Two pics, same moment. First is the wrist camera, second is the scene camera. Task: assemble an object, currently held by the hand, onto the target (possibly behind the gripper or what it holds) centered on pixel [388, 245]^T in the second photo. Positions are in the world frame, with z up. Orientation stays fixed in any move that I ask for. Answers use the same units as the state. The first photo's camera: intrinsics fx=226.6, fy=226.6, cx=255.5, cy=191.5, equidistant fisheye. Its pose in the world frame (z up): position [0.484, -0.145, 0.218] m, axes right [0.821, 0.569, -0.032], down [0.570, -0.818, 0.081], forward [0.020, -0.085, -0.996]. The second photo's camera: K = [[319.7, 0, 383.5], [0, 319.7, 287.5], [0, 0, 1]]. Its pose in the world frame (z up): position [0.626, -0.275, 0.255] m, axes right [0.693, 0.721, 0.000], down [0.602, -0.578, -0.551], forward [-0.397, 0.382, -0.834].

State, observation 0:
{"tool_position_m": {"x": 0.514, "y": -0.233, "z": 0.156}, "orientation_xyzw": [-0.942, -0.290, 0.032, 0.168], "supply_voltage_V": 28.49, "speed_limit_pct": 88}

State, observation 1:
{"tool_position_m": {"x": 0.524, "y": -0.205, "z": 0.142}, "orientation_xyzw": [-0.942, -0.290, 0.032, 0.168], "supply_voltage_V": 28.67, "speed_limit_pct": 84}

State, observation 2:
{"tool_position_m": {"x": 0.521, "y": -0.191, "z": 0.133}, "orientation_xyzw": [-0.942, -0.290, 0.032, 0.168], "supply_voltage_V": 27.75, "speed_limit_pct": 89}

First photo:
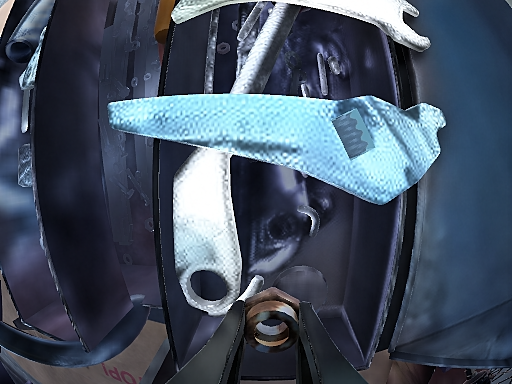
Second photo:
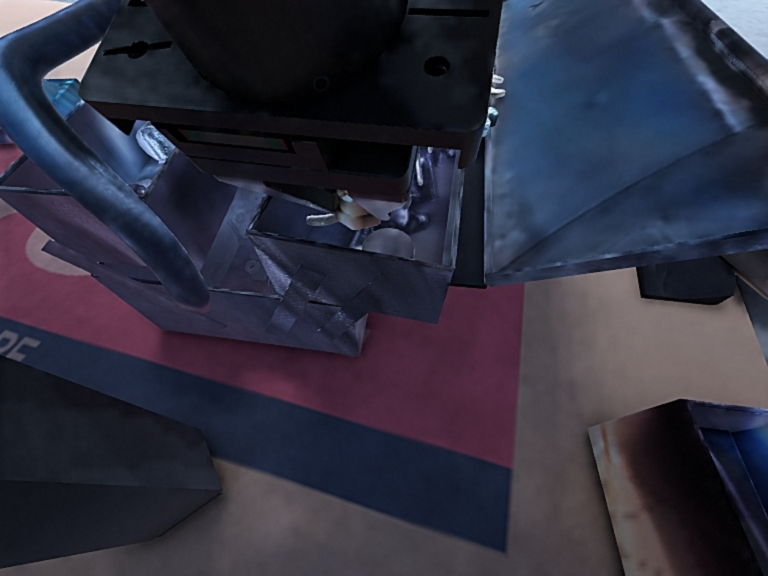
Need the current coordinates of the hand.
{"x": 0.521, "y": -0.191, "z": 0.133}
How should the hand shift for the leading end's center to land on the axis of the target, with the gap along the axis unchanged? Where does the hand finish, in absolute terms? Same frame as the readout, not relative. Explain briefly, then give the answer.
Now at {"x": 0.521, "y": -0.191, "z": 0.133}
Move by {"x": 0.015, "y": 0.007, "z": 0.000}
x: 0.521 + 0.015 = 0.536
y: -0.191 + 0.007 = -0.184
z: 0.133 + 0.000 = 0.133
Answer: {"x": 0.536, "y": -0.184, "z": 0.133}
